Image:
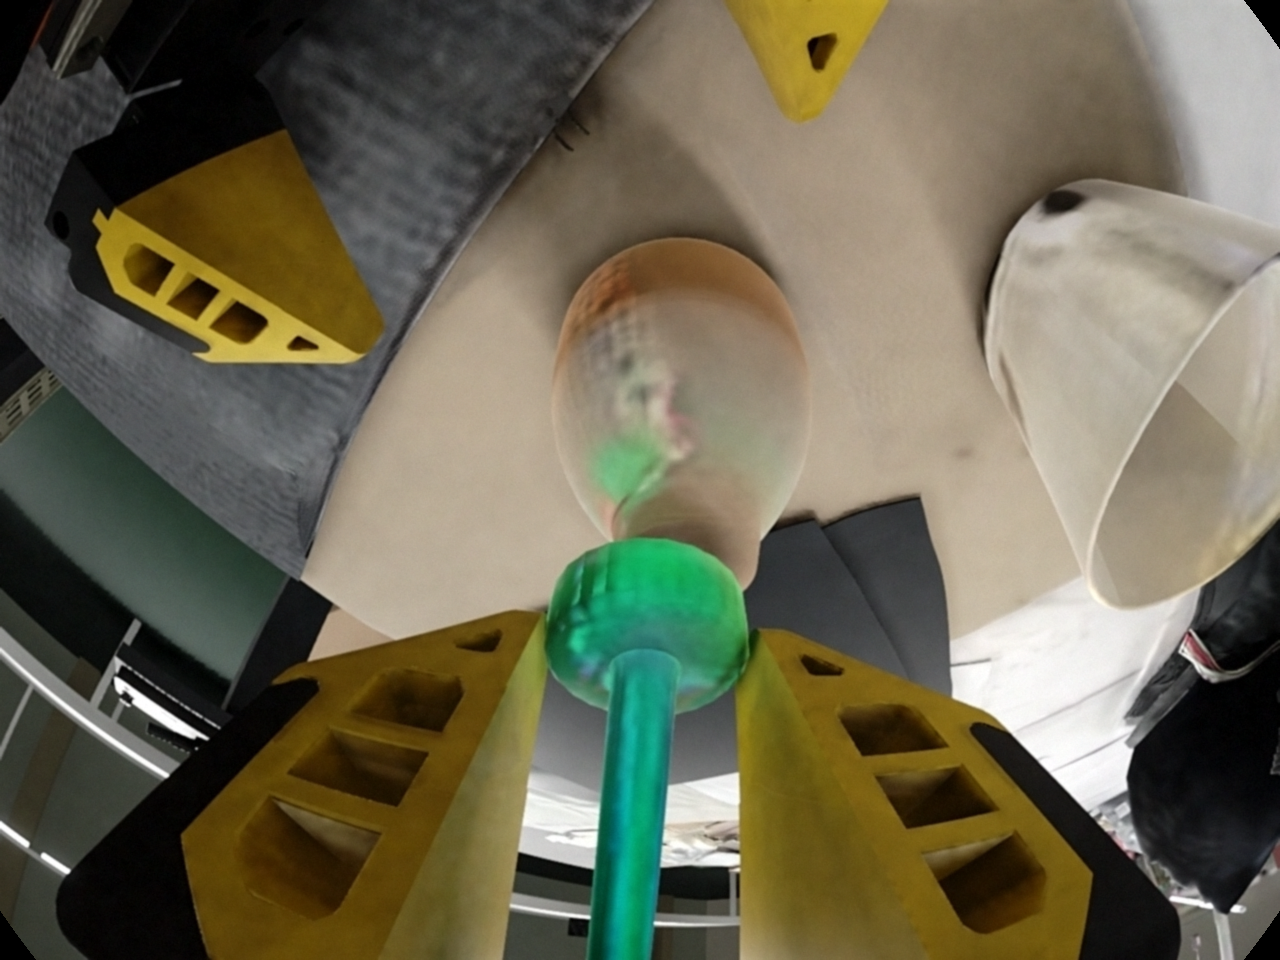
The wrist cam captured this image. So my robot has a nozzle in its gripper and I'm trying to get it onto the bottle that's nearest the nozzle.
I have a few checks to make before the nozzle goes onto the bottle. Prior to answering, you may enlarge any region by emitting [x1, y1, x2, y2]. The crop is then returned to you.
[290, 290, 960, 960]
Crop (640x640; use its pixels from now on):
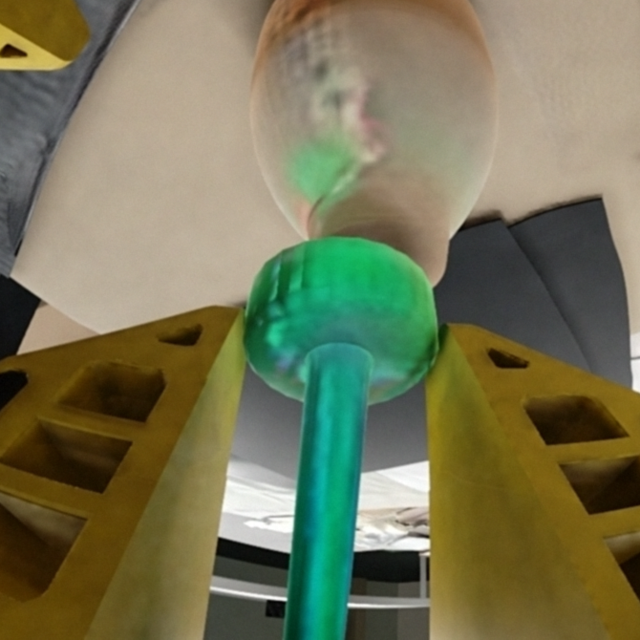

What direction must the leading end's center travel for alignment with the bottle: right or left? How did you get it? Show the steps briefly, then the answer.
Leading end at (341, 304), bottle at (379, 268)
Gap along the axis ≈ 6.9 mm
Pushed straight on, it lands at (343, 273)
Its miss has a component of 36.6 px left
Scale that way ≈ 5.51 px/mm
Offset = 36.6 / 5.51 = 6.6 mm
So: Right

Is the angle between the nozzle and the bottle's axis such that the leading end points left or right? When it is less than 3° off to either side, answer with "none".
none

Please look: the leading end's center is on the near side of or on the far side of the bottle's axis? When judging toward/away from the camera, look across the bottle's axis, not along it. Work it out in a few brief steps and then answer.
Leading end at (341, 304), bottle at (379, 268)
Gap along the axis ≈ 6.9 mm
Pushed straight on, it lands at (343, 273)
Its miss has a component of 5.8 px to the far side
Scale that way ≈ 3.47 px/mm
Offset = 5.8 / 3.47 = 1.7 mm
So: Far side

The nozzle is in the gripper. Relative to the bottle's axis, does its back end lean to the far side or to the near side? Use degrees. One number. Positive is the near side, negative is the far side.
7

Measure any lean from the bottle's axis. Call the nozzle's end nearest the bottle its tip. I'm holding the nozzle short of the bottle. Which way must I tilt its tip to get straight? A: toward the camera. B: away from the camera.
A
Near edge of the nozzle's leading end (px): (340, 233)
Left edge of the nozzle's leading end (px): (251, 301)
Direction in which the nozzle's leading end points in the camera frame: [0.04, -0.55, 0.83]
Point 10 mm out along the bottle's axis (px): (380, 313)
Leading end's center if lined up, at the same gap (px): (380, 299)
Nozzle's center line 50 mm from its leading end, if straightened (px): (324, 606)
